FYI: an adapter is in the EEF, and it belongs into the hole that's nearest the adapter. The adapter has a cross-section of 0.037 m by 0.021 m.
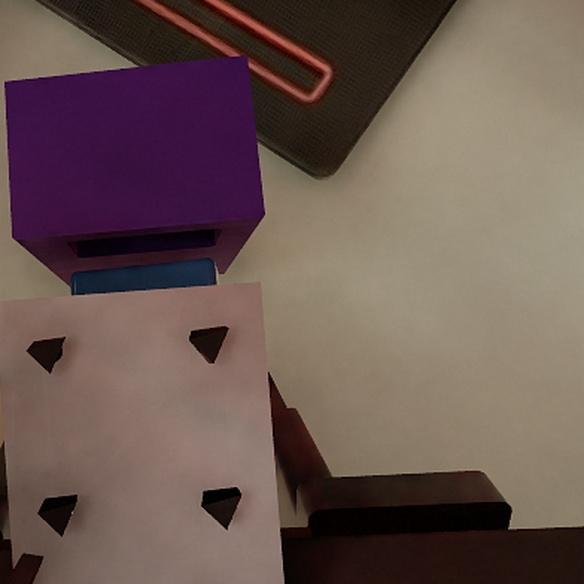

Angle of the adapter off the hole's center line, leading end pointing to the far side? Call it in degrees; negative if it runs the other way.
0
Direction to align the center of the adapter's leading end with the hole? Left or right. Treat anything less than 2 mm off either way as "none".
none
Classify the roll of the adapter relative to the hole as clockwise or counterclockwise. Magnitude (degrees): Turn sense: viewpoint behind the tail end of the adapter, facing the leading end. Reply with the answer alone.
Counterclockwise, 8°
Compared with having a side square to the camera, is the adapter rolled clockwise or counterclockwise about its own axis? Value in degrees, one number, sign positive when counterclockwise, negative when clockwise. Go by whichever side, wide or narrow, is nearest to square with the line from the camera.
9
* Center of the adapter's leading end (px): (145, 266)
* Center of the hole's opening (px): (144, 244)
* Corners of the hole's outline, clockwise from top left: (65, 241), (223, 228), (214, 246), (78, 258)
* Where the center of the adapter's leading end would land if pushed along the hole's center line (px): (143, 244)
